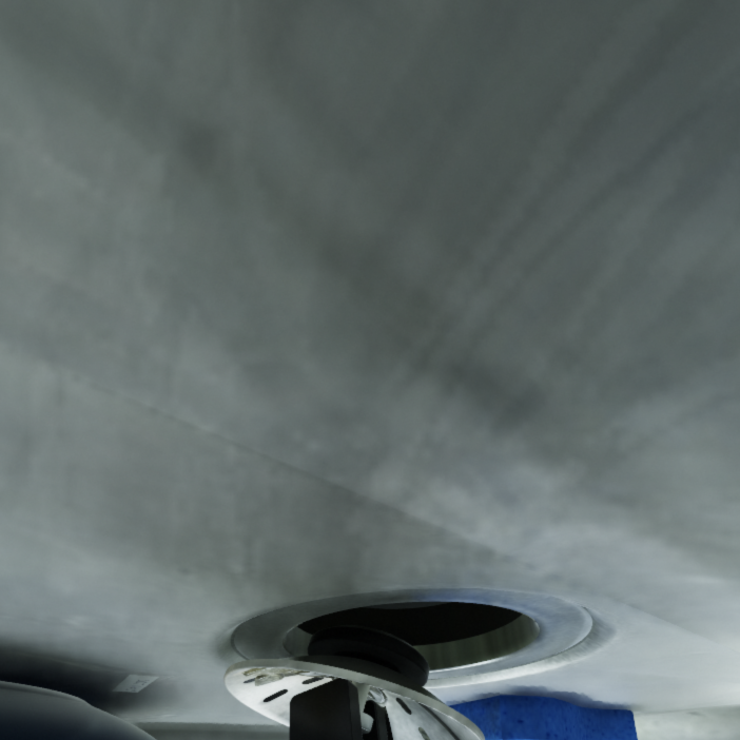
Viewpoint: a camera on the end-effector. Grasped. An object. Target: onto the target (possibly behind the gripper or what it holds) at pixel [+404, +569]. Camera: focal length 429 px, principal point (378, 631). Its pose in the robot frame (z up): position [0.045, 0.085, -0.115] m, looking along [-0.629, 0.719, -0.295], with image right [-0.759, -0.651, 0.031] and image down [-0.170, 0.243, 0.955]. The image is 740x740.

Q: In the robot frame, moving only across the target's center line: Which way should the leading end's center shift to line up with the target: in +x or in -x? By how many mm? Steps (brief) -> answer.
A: Move right ≈ 13.0 mm, along [-0.73, -0.68, 0.00]
Move away from the camera ≈ 1.2 mm, along [-0.68, 0.73, 0.00]
x: 13.0 × -0.73 + 1.2 × -0.68 = -10.3 mm
So: 10.3 mm -x
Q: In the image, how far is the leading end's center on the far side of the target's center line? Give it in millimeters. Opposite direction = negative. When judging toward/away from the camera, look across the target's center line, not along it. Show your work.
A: Leading end at (371, 649), target at (404, 569)
Gap along the axis ≈ 30.4 mm
Pushed straight on, it lands at (369, 569)
Its miss has a component of 1.5 px toward the camera
Scale that way ≈ 1.18 px/mm
Offset = 1.5 / 1.18 = 1.3 mm
So: -1.3
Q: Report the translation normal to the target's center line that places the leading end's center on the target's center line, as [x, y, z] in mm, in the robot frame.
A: [-10.4, -7.9, 0.0]
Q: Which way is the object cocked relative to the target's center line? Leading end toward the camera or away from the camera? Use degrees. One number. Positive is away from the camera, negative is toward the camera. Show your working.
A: Leading end at (371, 649)
10 mm back along its center line: (364, 676)
If it were straight, that would be at (372, 678)
The difference has a component of 1.0 px toward the camera
At about 0.6 px/mm, that's 1.0 / 0.6 = 1.7 mm
Its rear end leans asin(1.7 / 10) = 10° that way, so its leading end points away from the camera
So: +10
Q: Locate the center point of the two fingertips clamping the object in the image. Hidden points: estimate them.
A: (338, 703)
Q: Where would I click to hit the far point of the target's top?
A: (402, 608)
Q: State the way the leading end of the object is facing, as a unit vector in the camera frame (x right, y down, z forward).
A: [0.24, -0.87, 0.43]
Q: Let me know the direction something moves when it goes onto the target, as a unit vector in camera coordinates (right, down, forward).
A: [-0.03, -0.95, 0.30]
